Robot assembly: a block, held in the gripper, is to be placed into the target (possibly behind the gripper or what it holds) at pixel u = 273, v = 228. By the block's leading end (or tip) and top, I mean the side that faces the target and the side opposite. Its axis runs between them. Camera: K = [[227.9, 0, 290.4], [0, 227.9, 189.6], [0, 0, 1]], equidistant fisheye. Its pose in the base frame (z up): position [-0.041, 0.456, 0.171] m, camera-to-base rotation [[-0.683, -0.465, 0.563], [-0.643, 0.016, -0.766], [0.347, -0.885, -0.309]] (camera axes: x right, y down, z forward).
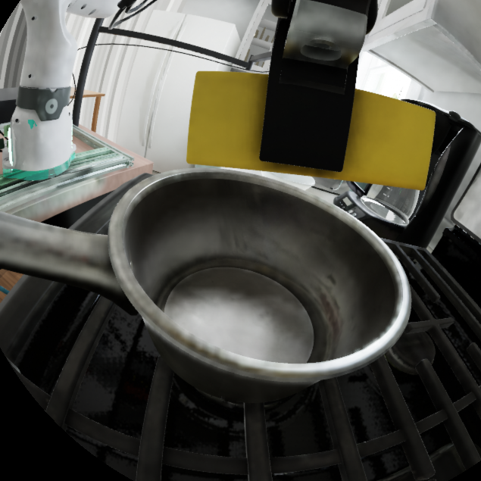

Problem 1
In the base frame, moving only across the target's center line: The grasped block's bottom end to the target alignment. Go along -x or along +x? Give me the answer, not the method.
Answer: +x

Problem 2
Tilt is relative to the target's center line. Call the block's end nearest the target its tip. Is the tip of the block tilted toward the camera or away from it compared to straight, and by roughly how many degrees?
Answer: Toward the camera, 5°

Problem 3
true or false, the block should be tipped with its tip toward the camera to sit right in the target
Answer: false

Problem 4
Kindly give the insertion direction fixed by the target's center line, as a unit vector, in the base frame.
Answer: [0.00, 0.00, -1.00]

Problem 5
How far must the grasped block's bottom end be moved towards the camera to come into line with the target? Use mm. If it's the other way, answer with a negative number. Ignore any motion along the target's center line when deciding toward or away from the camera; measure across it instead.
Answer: -25.1

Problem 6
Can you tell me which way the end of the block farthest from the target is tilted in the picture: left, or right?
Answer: Left

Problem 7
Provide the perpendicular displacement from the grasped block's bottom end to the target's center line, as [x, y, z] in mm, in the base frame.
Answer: [18.8, -17.4, 0.0]

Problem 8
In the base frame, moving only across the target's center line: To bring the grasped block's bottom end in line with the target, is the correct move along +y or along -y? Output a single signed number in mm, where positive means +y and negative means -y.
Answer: -17.4

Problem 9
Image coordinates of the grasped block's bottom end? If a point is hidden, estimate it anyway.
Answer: (310, 171)

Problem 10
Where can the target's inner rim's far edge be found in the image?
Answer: (291, 189)

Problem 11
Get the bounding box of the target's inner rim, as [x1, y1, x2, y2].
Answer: [121, 171, 398, 363]

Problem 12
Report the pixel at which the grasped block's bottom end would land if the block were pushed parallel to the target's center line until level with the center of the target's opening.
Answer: (273, 260)

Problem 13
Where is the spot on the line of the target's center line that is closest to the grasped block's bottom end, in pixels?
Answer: (301, 155)
